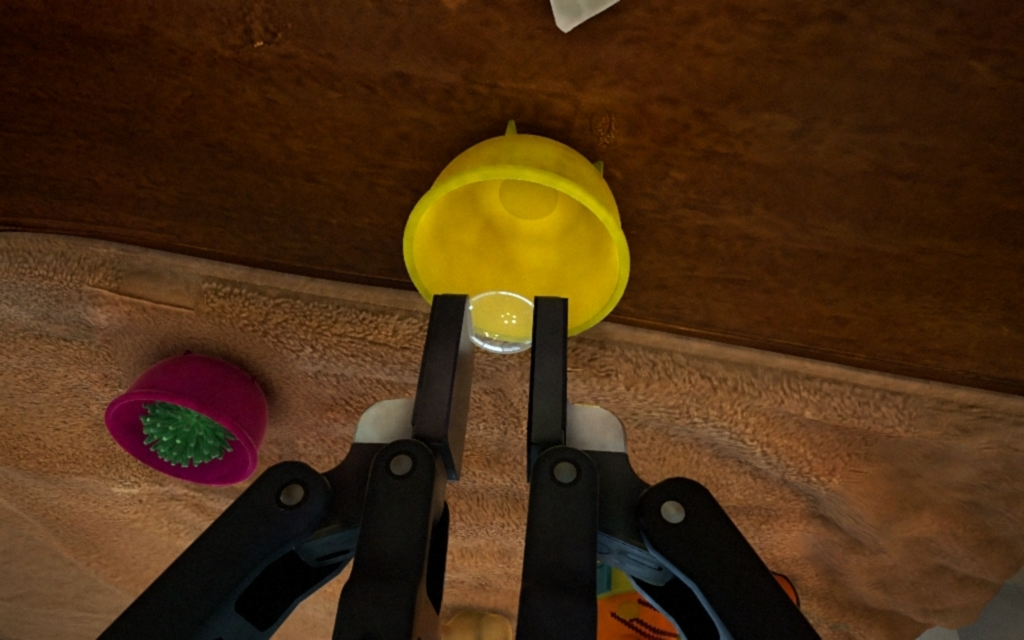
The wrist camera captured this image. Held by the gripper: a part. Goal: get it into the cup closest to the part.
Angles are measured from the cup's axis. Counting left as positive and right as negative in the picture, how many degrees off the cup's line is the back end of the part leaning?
-4°
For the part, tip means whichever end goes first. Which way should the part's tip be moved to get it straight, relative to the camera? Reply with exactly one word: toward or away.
away
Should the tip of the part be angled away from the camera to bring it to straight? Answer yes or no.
yes
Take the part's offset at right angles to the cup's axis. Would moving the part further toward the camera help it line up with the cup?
No
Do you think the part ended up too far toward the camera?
Yes
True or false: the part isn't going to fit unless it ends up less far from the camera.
False
